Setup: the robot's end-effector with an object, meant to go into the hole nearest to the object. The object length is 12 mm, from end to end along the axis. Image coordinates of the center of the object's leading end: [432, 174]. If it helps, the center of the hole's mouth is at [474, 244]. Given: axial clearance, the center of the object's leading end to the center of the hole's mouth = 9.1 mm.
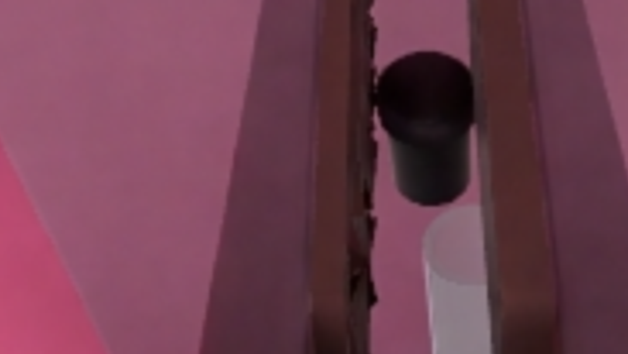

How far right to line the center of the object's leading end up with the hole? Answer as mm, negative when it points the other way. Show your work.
Leading end at [432, 174], hole at [474, 244]
Gap along the axis ≈ 9.1 mm
Pushed straight in, it lands at [438, 244]
Its miss has a component of 35.7 px left
Scale that way ≈ 10.88 px/mm
Offset = 35.7 / 10.88 = 3.3 mm
Final answer: 3.3

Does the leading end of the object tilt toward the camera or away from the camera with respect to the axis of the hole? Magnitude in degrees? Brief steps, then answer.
If it were straight, the object would be seen about 44° from end-on
It's seen about 40° from end-on
Its back end leans 44 - 40 = 4° toward the camera, so its leading end points away from the camera
Final answer: away, 4°
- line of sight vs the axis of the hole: 41°
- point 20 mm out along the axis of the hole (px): [462, 81]
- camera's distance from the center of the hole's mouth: 13.9 cm
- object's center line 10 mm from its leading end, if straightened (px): [424, 90]
